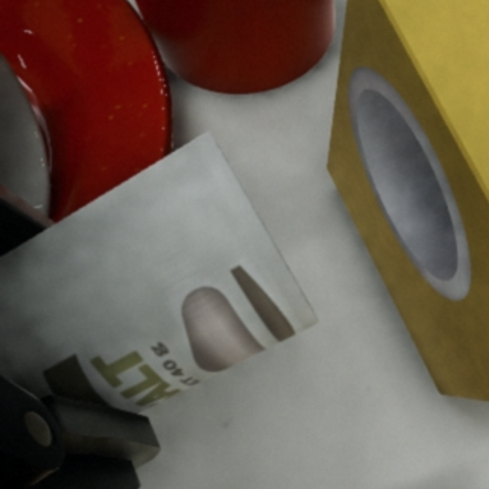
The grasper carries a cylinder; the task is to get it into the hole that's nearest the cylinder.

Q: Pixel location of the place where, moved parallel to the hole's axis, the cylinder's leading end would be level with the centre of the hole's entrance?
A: (398, 169)
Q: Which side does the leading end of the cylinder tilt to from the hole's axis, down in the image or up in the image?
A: Up
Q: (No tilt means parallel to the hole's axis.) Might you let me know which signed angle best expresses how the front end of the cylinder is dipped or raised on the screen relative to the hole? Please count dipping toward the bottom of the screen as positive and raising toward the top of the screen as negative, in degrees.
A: -5°
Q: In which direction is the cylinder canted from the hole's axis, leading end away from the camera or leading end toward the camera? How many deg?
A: Toward, 3 degrees
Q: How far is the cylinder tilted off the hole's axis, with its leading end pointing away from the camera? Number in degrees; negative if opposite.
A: -3
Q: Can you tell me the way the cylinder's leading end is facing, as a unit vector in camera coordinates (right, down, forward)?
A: [0.85, -0.49, 0.18]
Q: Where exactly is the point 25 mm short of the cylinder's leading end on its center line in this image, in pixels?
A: (156, 288)
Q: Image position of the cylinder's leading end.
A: (266, 227)
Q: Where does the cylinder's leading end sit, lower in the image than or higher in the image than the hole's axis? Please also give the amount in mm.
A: Higher, 4.1 mm
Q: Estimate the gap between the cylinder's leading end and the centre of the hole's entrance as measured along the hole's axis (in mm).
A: 31.5 mm
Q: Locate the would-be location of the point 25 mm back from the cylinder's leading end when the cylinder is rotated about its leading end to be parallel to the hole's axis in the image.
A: (149, 278)
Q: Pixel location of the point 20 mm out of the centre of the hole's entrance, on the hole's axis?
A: (322, 223)
